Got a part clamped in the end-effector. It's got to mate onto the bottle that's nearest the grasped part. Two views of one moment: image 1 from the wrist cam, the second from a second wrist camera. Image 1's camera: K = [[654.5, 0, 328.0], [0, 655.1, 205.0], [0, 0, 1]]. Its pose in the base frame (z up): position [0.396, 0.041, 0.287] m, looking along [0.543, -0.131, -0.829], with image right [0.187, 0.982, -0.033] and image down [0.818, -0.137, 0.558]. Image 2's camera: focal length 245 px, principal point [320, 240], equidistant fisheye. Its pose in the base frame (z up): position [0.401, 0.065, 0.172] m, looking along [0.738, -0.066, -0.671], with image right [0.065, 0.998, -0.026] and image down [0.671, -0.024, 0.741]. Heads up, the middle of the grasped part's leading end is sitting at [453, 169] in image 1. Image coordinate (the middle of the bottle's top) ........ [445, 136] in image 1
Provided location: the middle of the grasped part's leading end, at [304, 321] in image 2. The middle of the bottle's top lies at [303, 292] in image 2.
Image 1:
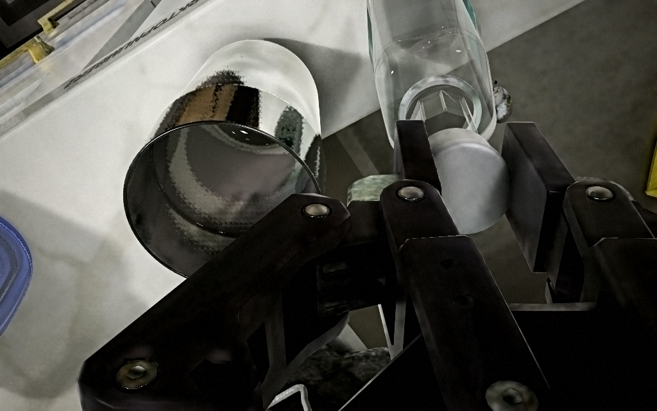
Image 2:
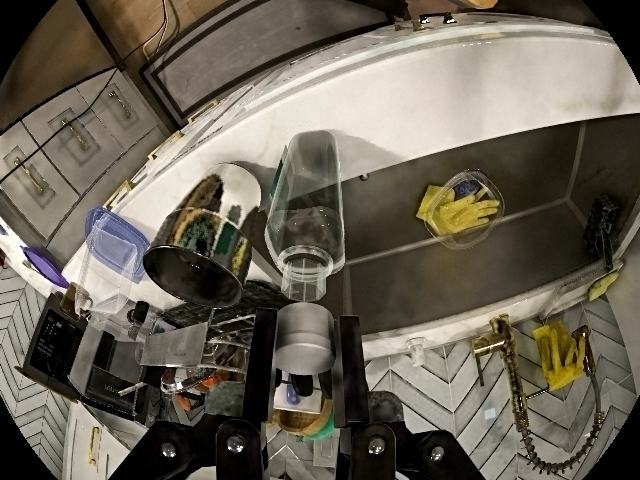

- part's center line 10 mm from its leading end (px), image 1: [459, 180]
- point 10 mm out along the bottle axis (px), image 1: [449, 153]
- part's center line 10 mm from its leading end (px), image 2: [304, 341]
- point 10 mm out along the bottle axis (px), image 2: [301, 314]
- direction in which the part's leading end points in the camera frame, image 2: [-0.03, -0.55, 0.84]
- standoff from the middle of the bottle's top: 10.6 mm
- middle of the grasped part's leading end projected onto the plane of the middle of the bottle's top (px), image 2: [305, 297]
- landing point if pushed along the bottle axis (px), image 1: [448, 150]

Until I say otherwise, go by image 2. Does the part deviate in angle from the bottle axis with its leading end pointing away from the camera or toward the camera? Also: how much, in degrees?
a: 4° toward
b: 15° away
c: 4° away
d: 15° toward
b

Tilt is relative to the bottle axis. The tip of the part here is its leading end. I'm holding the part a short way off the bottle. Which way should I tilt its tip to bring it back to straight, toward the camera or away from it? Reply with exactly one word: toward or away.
toward

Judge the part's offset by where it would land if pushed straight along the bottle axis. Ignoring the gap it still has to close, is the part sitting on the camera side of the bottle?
No

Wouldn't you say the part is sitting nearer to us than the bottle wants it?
No
